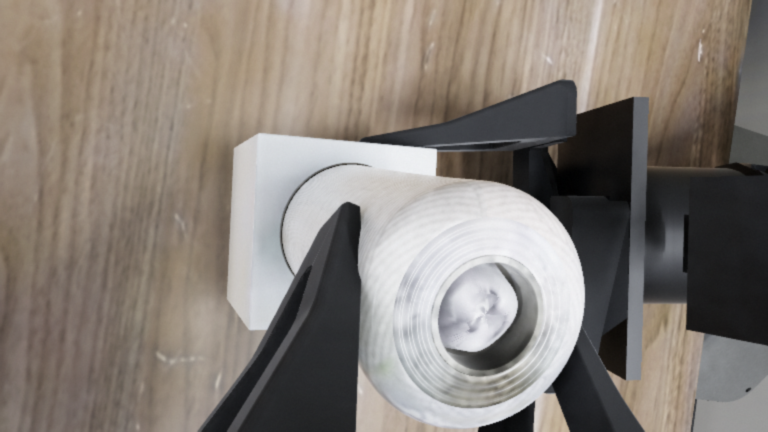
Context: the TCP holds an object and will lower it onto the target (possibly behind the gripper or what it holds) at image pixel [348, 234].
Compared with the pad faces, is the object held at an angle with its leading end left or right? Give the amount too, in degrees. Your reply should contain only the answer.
0°
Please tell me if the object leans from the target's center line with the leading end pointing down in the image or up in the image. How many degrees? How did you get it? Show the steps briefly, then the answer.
Leading end at (349, 232)
50 mm back along its center line: (395, 260)
If it were straight, that would be at (405, 242)
The difference has a component of 19.1 px down in the image
At about 3.76 px/mm, that's 19.1 / 3.76 = 5.1 mm
Its back end leans asin(5.1 / 50) = 6° that way, so its leading end points up in the image
Answer: up, 6°
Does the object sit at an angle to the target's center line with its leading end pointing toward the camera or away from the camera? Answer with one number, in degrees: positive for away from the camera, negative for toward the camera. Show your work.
Leading end at (349, 232)
50 mm back along its center line: (395, 260)
If it were straight, that would be at (405, 242)
The difference has a component of 5.9 px toward the camera
At about 3.46 px/mm, that's 5.9 / 3.46 = 1.7 mm
Its back end leans asin(1.7 / 50) = 2° that way, so its leading end points away from the camera
Answer: 2
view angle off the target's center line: 18°
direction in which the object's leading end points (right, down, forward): [-0.30, -0.12, 0.95]
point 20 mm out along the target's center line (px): (366, 238)
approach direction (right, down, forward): [-0.35, -0.03, 0.94]
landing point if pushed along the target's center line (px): (346, 232)
